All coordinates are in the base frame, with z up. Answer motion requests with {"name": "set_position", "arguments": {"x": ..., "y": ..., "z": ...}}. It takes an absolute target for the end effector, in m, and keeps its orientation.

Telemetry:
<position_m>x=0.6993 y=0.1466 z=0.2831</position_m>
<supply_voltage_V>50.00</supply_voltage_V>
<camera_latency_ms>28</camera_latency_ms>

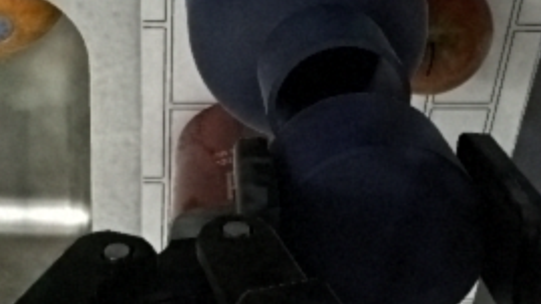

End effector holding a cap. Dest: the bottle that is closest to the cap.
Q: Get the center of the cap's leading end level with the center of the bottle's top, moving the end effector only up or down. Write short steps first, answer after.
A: Now at x=0.6993 y=0.1466 z=0.2831
Move by x=0.0000 y=0.0000 z=-0.0284
x: 0.6993 + 0.0000 = 0.6993
y: 0.1466 + 0.0000 = 0.1466
z: 0.2831 - 0.0284 = 0.2547
So: {"name": "set_position", "arguments": {"x": 0.6993, "y": 0.1466, "z": 0.2547}}
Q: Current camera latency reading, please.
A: 28 ms
